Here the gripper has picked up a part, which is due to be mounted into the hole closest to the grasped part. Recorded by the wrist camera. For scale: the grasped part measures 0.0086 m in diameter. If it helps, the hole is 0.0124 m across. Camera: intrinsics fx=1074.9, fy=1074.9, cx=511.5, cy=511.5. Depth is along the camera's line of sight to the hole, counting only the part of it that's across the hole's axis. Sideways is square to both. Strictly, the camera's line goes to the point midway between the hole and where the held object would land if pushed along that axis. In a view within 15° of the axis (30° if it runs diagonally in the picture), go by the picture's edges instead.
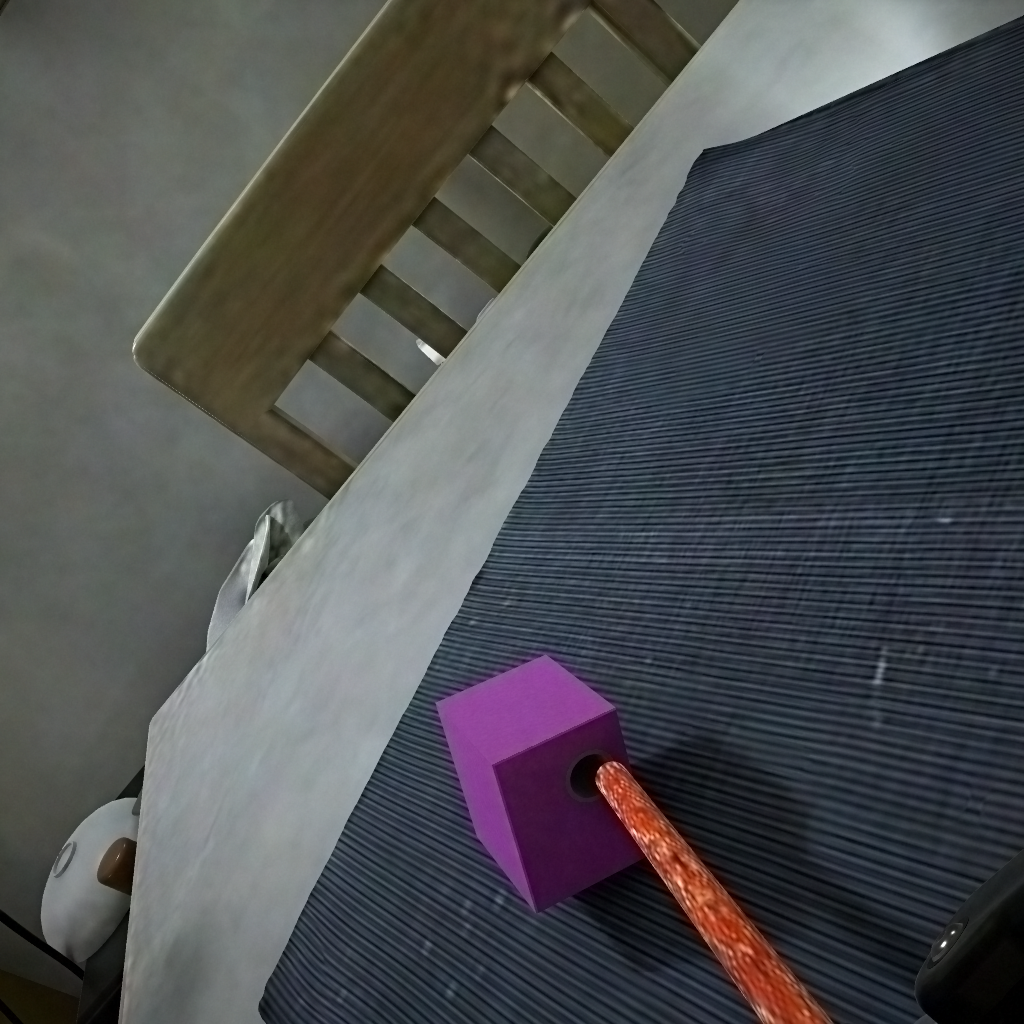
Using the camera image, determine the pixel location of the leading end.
(611, 777)

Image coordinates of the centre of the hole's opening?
(591, 776)

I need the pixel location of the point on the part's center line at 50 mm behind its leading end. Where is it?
(670, 854)

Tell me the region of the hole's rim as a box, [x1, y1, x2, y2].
[570, 754, 611, 797]

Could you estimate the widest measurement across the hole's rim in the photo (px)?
47 px

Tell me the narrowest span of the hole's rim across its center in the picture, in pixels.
38 px

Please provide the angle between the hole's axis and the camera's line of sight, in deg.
37°

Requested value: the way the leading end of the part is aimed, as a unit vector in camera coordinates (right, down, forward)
[-0.16, -0.09, 0.98]

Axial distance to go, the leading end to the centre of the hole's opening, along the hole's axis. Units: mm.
10.7 mm

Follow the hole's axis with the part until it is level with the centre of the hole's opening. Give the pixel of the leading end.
(592, 760)

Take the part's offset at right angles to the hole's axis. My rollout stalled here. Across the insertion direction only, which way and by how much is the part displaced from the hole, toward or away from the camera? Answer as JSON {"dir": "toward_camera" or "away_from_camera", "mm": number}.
{"dir": "toward_camera", "mm": 3.1}

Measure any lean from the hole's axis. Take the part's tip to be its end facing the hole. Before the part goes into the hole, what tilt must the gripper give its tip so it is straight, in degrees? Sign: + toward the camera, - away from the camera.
+15°

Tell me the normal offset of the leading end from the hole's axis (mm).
4.5 mm
